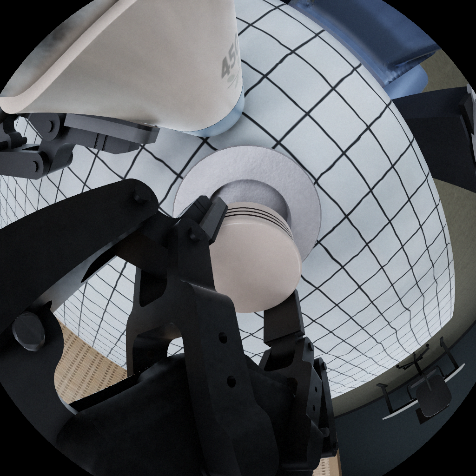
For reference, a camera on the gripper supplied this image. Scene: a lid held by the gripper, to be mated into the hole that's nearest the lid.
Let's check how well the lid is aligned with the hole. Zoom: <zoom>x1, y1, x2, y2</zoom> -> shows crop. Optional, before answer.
<zoom>150, 150, 320, 320</zoom>
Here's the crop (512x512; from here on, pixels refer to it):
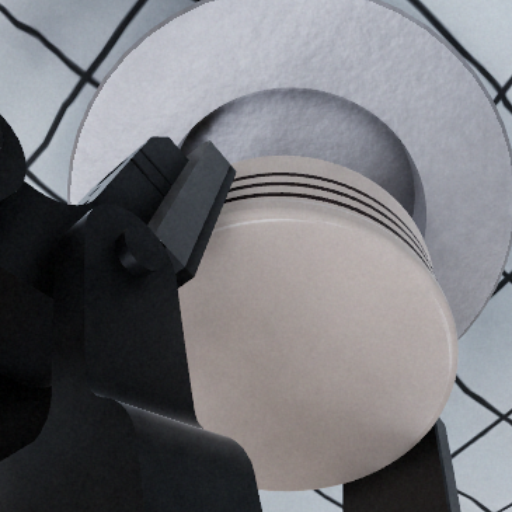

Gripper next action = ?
Swing the lid's tail end 4° to the near side, pivoting on its leading end. Move the lid 7 mm to the near side. Then guide it straight in.
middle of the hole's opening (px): (291, 224)
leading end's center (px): (284, 298)
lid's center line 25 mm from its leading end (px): (279, 373)
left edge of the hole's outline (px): (156, 218)
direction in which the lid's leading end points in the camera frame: [0.07, -0.48, 0.88]
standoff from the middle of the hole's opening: 25 mm
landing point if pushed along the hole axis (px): (287, 250)
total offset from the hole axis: 7 mm
